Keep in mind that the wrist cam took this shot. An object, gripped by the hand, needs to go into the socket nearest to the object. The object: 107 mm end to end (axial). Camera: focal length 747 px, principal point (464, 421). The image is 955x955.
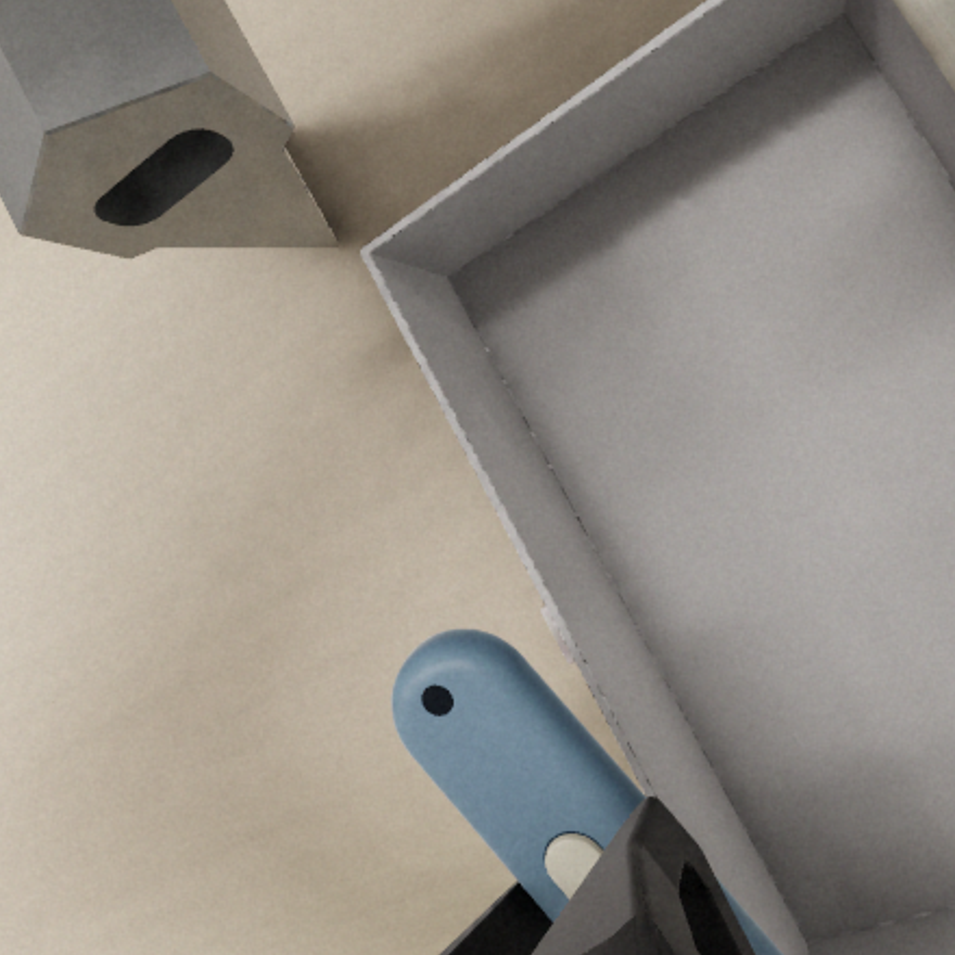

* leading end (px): (417, 647)
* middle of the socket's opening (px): (164, 180)
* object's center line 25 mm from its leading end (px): (499, 742)
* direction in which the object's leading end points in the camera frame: [-0.66, -0.75, 0.03]
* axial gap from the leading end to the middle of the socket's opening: 121 mm
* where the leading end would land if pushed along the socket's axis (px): (150, 148)
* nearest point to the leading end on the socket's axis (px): (410, 642)
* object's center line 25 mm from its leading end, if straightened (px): (477, 761)

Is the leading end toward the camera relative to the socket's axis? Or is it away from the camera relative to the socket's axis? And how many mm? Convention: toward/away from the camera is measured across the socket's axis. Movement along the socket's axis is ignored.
toward, 14 mm

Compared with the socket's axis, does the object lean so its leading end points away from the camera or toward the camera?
toward

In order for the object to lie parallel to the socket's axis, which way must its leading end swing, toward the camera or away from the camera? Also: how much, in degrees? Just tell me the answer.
away, 2°

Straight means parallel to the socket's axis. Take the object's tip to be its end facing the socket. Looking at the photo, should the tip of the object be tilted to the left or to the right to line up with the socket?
To the right.

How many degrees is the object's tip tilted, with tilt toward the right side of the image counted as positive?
-12°
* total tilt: 13°
